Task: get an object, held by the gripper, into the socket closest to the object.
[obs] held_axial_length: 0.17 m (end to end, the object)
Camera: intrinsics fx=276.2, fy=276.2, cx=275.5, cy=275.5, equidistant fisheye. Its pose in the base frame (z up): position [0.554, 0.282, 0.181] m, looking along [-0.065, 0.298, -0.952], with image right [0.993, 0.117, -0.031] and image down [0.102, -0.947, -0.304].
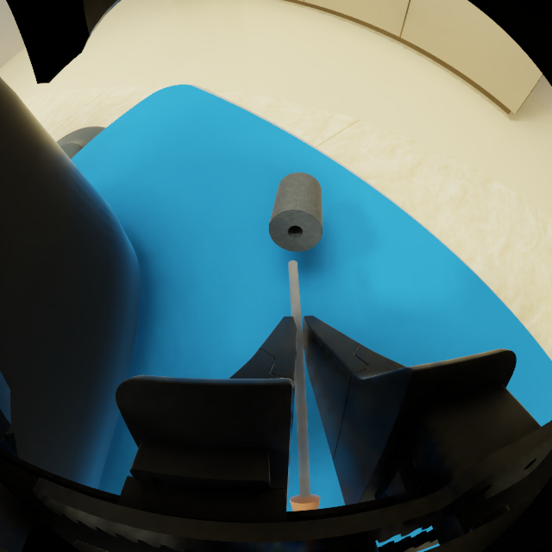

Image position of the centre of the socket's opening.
[295, 231]

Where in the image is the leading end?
[292, 262]

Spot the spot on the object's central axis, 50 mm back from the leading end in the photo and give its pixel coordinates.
[299, 370]

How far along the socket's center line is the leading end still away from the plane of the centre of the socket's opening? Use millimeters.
17.6 mm

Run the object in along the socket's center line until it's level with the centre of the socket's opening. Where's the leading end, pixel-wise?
[295, 238]

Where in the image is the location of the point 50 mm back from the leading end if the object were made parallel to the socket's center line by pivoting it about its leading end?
[281, 359]

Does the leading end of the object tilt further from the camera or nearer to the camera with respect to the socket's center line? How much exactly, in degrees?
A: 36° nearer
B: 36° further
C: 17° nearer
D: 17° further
C

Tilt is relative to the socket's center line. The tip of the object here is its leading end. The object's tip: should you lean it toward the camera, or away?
away

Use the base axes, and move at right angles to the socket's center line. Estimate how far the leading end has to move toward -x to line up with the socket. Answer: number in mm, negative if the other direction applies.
+0.2

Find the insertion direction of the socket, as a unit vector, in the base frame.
[0.00, 0.90, -0.43]

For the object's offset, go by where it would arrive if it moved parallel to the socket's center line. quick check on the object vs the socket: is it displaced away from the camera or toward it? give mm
away from the camera, 4.3 mm

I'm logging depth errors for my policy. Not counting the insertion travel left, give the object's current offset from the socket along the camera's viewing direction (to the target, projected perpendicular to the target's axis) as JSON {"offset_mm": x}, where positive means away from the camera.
{"offset_mm": 4.3}

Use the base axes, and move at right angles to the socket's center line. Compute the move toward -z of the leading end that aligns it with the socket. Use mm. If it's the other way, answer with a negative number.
-3.9

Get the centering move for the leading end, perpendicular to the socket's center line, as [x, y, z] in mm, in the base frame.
[-0.2, 1.8, 3.9]

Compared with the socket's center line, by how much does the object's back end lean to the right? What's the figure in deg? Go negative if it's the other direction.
+9

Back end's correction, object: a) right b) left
b

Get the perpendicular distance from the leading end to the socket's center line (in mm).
4.3 mm
